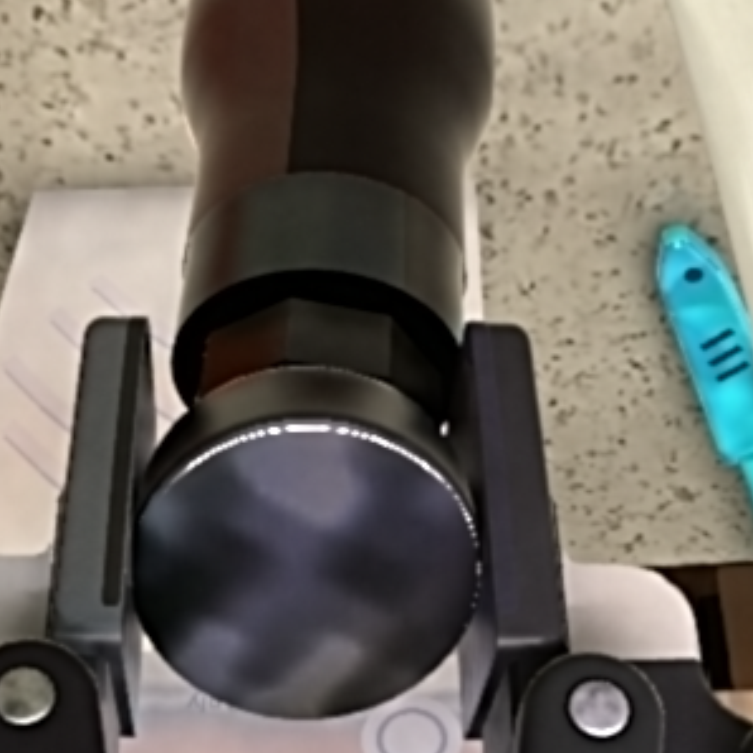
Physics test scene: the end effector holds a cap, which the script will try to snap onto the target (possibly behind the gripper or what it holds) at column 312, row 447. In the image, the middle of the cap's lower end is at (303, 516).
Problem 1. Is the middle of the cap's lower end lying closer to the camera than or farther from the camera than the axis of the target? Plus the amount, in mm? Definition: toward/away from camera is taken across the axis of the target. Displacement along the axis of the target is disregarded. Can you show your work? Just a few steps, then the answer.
Leading end at (303, 516), target at (312, 447)
Gap along the axis ≈ 11.0 mm
Pushed straight on, it lands at (310, 429)
Its miss has a component of 17.3 px closer to the camera
Scale that way ≈ 6.08 px/mm
Offset = 17.3 / 6.08 = 2.8 mm
So: 2.8 mm closer
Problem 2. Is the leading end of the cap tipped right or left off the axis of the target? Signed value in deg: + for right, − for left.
-3
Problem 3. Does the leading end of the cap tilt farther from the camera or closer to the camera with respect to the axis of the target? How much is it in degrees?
26° farther
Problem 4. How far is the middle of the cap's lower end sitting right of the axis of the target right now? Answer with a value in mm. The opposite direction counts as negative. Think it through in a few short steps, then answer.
Leading end at (303, 516), target at (312, 447)
Gap along the axis ≈ 11.0 mm
Pushed straight on, it lands at (310, 429)
Its miss has a component of 3.8 px left
Scale that way ≈ 9.61 px/mm
Offset = 3.8 / 9.61 = 0.4 mm
So: -0.4
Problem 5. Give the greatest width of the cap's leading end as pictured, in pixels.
330
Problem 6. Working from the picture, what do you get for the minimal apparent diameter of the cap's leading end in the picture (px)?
289
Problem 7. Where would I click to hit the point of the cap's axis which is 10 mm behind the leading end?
(305, 568)
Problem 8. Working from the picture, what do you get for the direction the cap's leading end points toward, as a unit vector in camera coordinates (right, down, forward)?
[-0.01, -0.38, 0.92]
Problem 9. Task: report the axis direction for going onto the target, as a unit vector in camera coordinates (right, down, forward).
[0.07, -0.75, 0.66]
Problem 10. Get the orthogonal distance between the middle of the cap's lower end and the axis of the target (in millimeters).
2.9
